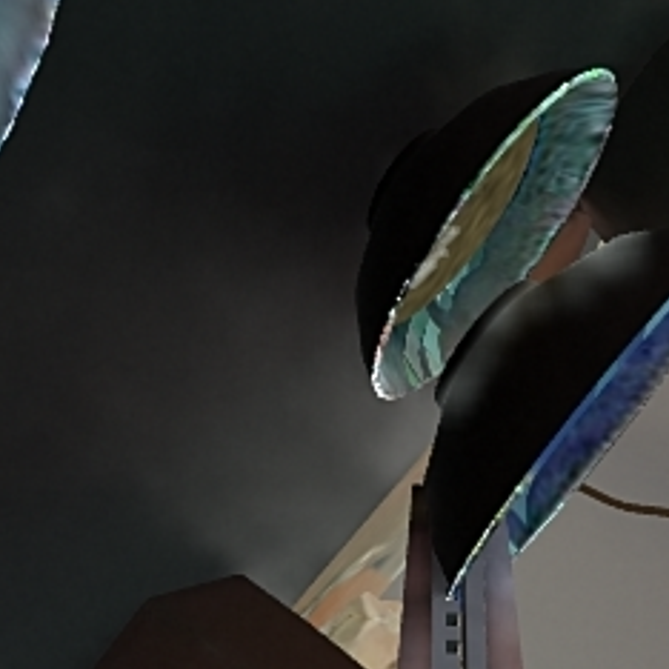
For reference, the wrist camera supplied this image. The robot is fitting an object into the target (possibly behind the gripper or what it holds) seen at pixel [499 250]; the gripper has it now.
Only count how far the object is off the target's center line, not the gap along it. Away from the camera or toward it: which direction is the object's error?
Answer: Toward the camera.
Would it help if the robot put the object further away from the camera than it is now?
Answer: Yes
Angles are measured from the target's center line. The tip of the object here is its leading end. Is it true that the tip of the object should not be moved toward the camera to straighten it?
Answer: No
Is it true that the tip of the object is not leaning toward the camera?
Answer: Yes
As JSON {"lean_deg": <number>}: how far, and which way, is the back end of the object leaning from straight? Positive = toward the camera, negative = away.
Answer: {"lean_deg": 4}
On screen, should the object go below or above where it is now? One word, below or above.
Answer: above
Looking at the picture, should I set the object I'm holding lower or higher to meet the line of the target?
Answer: higher
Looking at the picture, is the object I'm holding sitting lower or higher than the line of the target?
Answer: lower
